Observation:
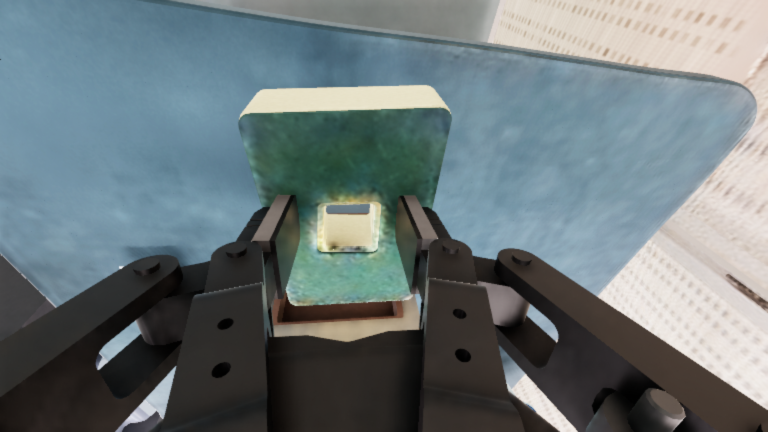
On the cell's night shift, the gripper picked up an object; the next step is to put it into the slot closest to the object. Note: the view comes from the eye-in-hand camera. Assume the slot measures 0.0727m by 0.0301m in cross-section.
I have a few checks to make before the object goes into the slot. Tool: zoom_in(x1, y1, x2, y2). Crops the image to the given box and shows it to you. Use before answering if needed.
zoom_in(110, 12, 530, 432)
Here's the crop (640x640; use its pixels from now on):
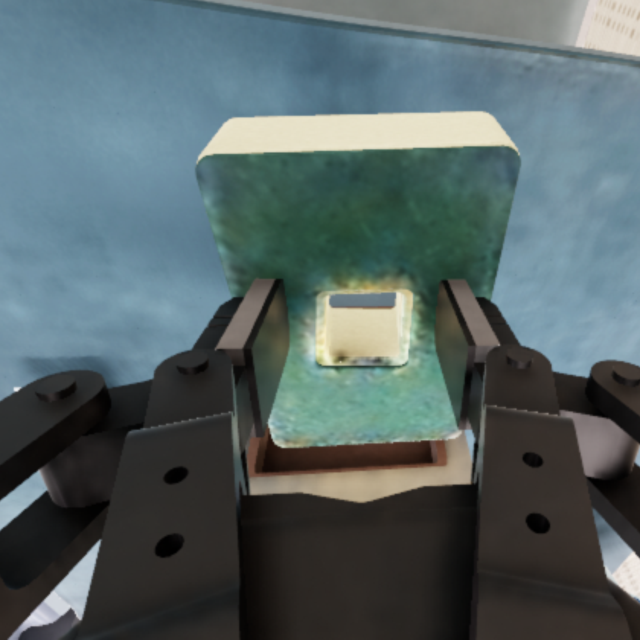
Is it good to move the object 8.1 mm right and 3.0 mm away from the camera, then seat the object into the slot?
No. That move goes the wrong way. Move the object 8.1 mm left and 3.0 mm away from the camera. Then slide it straight in.
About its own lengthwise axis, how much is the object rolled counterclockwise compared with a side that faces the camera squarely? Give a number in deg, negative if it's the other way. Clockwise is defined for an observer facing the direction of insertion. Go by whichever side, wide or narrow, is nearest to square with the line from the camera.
-1
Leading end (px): (368, 415)
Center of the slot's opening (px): (349, 436)
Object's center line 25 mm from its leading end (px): (367, 371)
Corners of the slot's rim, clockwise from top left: (265, 411), (429, 404), (439, 462), (253, 473)
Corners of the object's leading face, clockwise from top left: (287, 391), (446, 385), (456, 440), (277, 449)
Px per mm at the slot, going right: 2.4
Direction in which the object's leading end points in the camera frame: [-0.05, 0.78, 0.63]
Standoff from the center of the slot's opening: 17.1 mm
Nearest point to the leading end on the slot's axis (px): (347, 410)
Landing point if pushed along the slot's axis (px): (368, 441)
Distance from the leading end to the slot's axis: 8.7 mm
